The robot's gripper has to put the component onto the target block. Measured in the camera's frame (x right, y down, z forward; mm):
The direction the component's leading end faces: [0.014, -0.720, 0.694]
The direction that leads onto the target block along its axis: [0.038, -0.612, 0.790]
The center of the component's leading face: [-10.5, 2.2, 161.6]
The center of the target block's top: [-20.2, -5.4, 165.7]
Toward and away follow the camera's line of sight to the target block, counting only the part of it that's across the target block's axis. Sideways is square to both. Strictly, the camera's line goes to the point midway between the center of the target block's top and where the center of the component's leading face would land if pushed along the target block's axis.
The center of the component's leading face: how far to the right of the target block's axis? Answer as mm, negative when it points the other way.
10.5

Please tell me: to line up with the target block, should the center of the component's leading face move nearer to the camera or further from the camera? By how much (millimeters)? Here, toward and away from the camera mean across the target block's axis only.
Nearer, 1.4 mm

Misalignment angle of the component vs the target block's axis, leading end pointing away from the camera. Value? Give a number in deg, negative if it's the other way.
-8

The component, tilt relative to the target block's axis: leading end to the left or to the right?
Left
